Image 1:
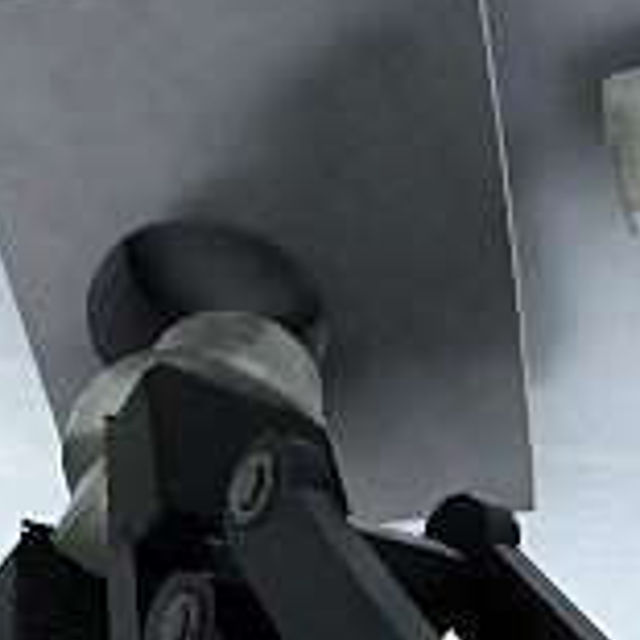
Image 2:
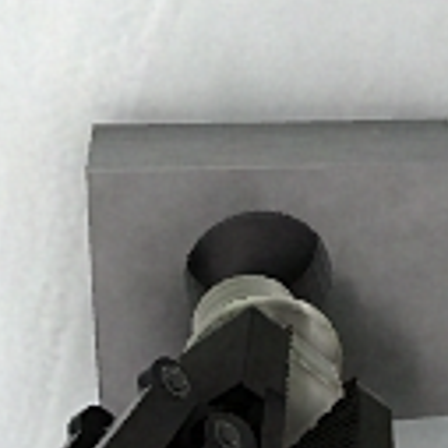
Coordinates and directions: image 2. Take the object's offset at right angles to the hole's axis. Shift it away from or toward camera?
Toward
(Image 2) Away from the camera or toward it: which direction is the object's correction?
Toward the camera.
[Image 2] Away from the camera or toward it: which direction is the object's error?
Away from the camera.
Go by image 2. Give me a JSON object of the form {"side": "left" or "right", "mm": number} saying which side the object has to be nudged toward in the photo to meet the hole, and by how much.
{"side": "right", "mm": 4.0}
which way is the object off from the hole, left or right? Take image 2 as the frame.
left
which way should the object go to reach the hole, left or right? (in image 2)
right
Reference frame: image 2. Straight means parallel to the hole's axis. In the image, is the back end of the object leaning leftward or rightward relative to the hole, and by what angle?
Rightward, 5°
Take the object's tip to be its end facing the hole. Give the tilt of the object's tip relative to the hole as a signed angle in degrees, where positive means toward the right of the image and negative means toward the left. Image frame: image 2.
-5°
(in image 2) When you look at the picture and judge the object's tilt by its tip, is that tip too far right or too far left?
The tip is too far left.
